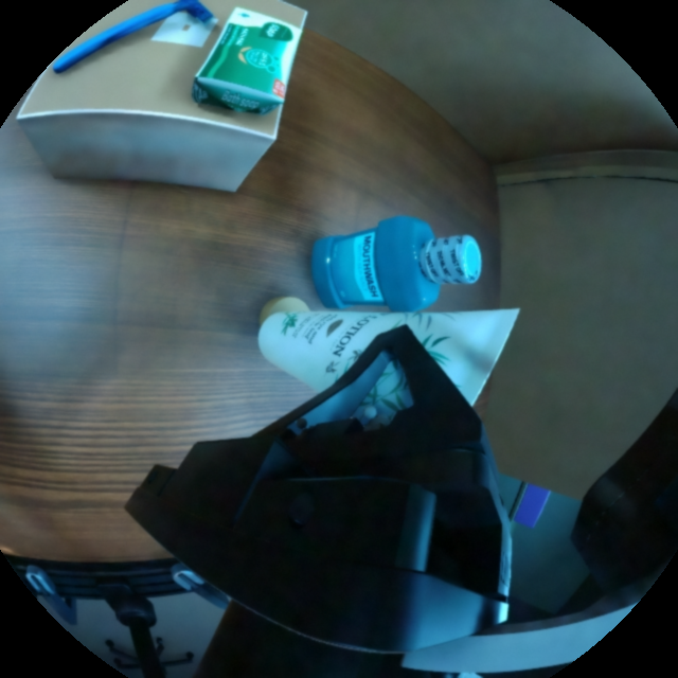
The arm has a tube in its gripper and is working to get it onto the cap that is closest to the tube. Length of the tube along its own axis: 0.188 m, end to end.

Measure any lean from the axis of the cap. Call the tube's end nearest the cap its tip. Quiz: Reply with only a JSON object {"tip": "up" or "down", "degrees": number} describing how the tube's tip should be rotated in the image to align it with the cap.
{"tip": "up", "degrees": 2}
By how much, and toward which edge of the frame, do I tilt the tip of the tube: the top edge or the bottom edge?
2° toward the top edge
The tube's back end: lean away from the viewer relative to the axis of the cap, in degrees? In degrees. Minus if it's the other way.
-4
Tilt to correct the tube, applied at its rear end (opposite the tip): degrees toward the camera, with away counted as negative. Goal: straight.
-4°
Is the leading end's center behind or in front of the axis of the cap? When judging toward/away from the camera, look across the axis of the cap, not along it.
In front
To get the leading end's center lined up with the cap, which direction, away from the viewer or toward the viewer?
Away
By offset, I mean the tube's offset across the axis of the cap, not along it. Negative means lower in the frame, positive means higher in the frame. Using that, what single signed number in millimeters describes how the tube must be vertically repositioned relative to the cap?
+16.3 mm
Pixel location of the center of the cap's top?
(290, 321)
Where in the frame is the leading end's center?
(283, 338)
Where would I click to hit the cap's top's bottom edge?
(286, 346)
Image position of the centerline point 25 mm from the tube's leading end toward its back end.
(294, 340)
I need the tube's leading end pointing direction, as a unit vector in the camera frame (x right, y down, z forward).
[-0.54, -0.08, 0.84]
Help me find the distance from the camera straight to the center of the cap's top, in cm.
25.7 cm
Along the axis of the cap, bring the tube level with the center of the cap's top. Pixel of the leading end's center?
(280, 337)
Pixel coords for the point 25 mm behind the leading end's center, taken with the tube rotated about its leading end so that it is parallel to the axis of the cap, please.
(296, 342)
